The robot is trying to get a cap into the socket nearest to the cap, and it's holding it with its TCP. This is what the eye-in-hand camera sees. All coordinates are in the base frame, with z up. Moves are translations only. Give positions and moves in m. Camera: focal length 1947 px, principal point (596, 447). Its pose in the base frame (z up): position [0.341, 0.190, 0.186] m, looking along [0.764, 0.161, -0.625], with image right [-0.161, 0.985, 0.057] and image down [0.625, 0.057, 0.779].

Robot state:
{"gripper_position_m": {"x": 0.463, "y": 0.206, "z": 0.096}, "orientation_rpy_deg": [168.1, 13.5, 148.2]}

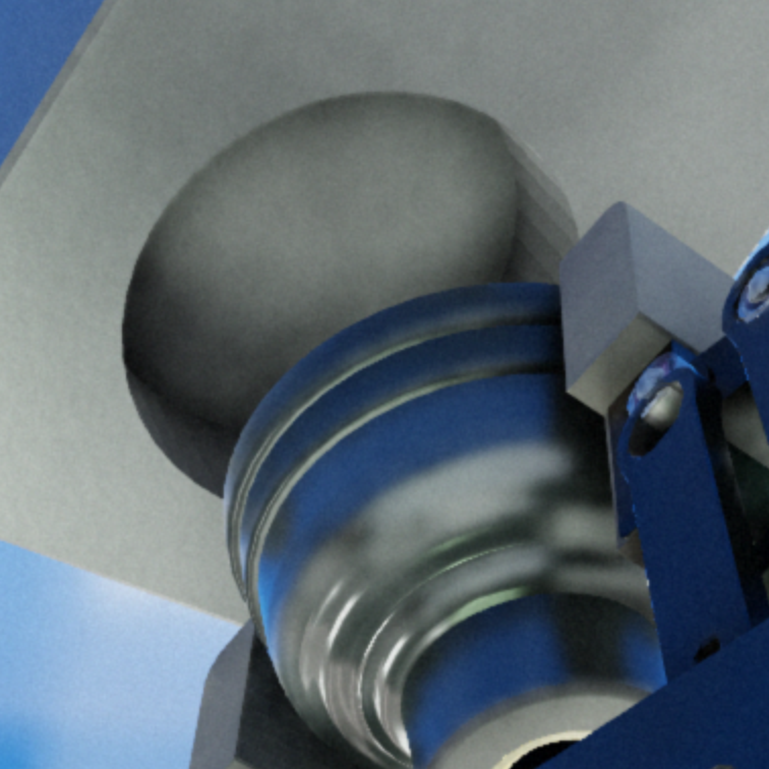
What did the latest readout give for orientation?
[168.1, 13.5, 148.2]
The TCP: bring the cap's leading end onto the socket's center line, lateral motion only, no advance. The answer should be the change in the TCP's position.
{"x": 0.001, "y": 0.000, "z": 0.000}
